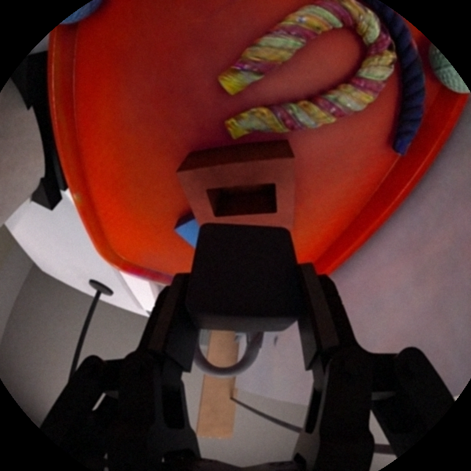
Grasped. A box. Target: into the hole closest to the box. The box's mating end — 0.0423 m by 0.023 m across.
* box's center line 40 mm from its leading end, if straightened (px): (235, 318)
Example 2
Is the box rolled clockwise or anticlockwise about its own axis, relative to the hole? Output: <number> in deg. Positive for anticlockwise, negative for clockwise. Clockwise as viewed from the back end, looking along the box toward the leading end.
-15
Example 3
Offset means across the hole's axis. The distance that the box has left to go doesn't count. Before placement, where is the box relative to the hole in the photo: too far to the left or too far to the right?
It's too far to the right.
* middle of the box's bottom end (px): (243, 239)
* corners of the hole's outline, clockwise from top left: (205, 189), (275, 182), (277, 212), (214, 217)
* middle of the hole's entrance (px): (242, 201)
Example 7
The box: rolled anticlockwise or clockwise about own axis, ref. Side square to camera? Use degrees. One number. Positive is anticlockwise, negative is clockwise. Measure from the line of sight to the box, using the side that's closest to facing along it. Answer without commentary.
-7
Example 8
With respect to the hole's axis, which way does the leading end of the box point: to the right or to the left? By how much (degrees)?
left, 5°
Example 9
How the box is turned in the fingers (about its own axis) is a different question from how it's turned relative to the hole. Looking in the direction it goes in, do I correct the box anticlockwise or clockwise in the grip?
anticlockwise
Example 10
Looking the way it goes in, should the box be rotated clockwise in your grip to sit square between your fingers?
No
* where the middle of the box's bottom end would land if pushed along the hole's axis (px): (247, 198)
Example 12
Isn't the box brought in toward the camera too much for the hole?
Yes
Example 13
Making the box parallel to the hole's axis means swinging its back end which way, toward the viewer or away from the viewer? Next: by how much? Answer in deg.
away, 1°
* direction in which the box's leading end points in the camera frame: [0.01, -0.74, 0.68]
